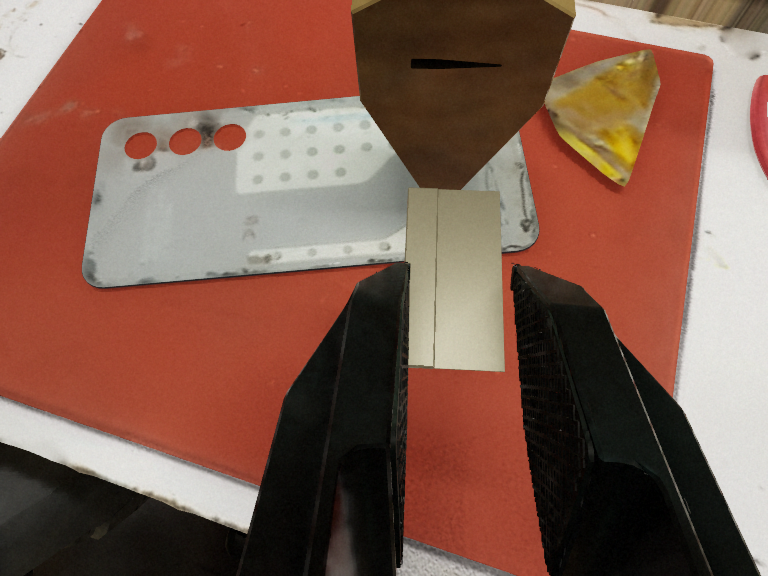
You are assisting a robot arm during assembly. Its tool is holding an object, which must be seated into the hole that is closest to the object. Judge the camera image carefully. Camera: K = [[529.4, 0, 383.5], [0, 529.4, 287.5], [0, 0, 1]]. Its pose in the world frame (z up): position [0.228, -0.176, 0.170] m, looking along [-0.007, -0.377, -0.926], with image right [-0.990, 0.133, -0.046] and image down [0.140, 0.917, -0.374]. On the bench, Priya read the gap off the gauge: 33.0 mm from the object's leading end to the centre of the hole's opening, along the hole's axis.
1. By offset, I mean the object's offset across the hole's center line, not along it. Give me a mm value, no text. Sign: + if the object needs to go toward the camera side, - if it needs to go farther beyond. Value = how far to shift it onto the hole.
1.8
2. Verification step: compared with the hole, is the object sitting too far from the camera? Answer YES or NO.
YES
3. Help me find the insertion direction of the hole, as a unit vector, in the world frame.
[-0.19, -0.98, 0.00]
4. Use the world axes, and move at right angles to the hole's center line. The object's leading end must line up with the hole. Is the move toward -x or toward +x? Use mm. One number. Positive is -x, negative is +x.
0.1
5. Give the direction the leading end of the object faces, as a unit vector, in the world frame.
[-0.19, -0.98, -0.01]
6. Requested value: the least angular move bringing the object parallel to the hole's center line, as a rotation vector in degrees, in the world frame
[0, 0, 0]
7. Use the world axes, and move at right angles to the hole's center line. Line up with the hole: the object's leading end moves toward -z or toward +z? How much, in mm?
1.8 mm +z
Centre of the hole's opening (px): [456, 64]
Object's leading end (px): [453, 190]
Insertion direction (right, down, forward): [0.06, -0.93, 0.37]
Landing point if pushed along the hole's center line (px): [455, 70]
